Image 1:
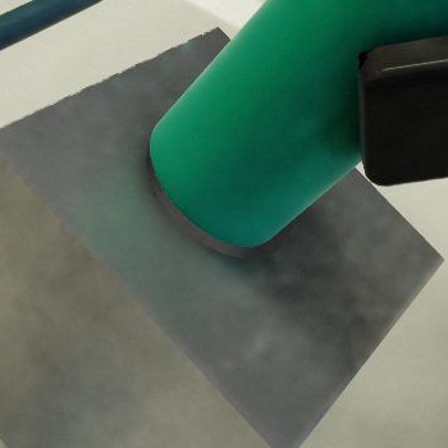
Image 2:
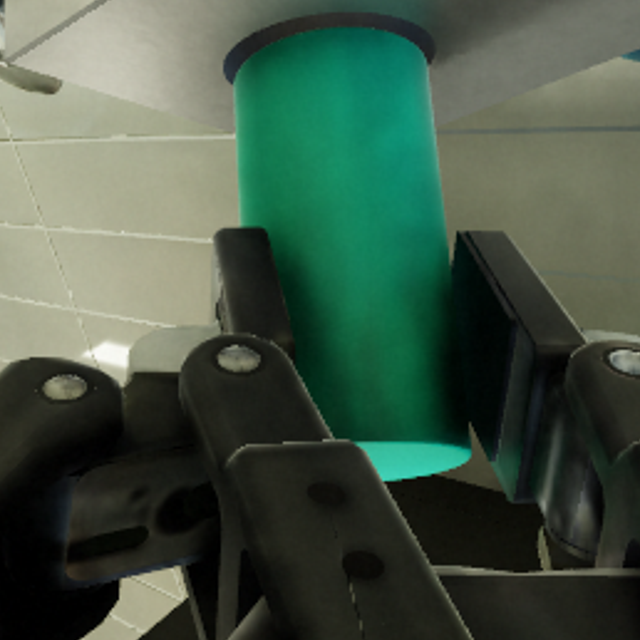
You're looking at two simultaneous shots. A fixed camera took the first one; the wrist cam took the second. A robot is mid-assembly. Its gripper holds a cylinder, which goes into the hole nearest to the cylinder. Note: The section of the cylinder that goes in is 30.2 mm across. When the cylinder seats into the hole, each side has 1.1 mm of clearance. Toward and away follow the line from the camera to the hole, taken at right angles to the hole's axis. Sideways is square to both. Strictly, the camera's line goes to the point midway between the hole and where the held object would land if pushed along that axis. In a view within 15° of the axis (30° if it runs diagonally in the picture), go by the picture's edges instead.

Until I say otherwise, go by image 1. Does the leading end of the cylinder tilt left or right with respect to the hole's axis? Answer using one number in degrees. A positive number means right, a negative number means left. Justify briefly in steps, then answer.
Leading end at (214, 180)
30 mm back along its center line: (322, 74)
If it were straight, that would be at (310, 69)
The difference has a component of 12.2 px right
At about 6.09 px/mm, that's 12.2 / 6.09 = 2.0 mm
Its tail end leans asin(2.0 / 30) = 4° that way, so its leading end points left
Answer: -4

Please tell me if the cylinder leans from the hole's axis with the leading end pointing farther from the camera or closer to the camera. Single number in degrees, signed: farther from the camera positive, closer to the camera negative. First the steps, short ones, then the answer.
If it were straight, the cylinder would be seen about 53° from end-on
It's seen about 55° from end-on
Its tail end leans 55 - 53 = 2° farther from the camera, so its leading end points closer to the camera
Answer: -2

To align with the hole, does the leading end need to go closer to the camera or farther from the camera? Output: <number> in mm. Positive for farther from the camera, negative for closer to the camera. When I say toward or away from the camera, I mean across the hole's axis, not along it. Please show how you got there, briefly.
Image 1: leading end at (214, 180), hole at (221, 186)
Image 2: leading end at (328, 75), hole at (328, 62)
Let g be the gap along the axis, d the offset away from image 1's camera, and s the offset to the right in image 1
s ≈ -1.7 mm
In image 1 it looks 0.1 mm out along the axis: 0.79 g + 0.61 d = 0.1
In image 2 it looks 2.1 mm out along the axis: 0.9 g - 0.28 d - 0.32 s = 2.1
Solving: g = 1.3 mm, d = -1.5 mm
Answer: 1.5

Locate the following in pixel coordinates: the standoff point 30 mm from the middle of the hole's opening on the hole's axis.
(316, 78)

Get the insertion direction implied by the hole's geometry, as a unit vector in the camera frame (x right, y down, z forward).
[-0.48, 0.53, 0.70]

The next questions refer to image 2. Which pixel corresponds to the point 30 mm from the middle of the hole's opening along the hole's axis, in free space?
(342, 246)

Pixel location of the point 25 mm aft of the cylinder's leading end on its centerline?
(342, 222)

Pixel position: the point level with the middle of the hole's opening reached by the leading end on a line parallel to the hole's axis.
(328, 68)

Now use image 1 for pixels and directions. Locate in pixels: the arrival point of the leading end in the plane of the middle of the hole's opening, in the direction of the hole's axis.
(211, 184)

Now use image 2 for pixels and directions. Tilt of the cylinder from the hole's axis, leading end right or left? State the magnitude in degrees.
1 deg left

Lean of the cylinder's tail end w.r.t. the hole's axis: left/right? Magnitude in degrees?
1 deg right
